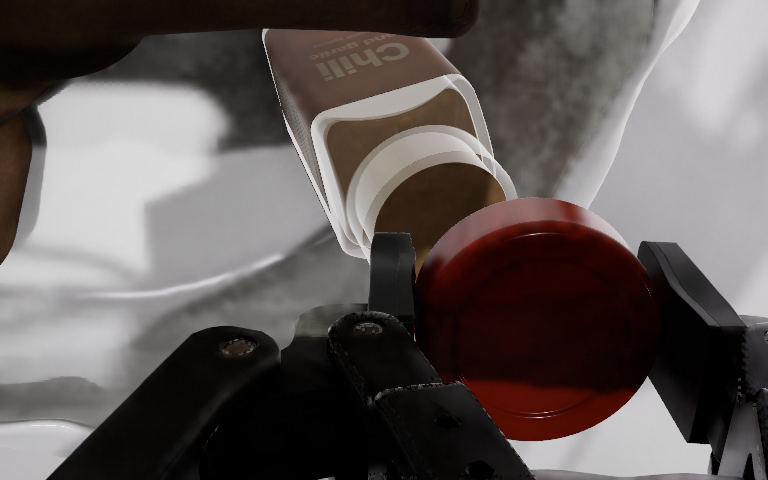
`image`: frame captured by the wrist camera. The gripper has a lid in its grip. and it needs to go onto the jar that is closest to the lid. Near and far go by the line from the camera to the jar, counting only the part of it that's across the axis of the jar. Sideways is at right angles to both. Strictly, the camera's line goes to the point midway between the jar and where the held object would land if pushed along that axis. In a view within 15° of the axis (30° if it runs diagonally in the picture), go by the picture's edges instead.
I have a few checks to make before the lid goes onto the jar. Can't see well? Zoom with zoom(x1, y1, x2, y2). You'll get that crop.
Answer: zoom(298, 10, 768, 480)
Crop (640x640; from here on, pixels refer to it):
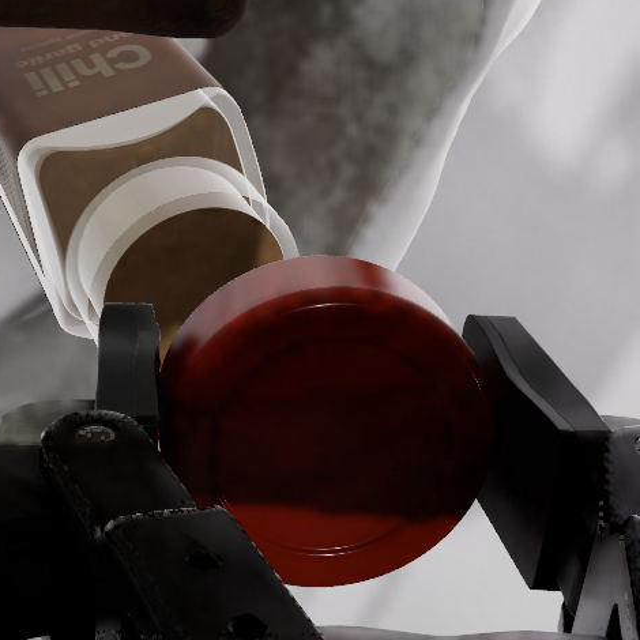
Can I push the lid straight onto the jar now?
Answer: Not yet. Swing the lid's tail end 6.4° right and 19.1° away from the camera, pivoting on its leading end. Shift the lid 4.9 mm left and 1.1 mm away from the camera. Then guide it straight on.
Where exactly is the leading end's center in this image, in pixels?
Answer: (310, 401)
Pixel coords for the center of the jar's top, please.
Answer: (196, 293)
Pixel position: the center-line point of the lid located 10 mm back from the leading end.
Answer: (323, 432)
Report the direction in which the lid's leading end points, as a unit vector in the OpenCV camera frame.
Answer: [-0.01, -0.34, 0.94]
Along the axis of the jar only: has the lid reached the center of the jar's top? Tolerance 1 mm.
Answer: no
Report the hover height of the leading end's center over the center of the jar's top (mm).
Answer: 37.8
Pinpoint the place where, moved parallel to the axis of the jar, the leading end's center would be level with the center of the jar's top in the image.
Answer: (217, 273)
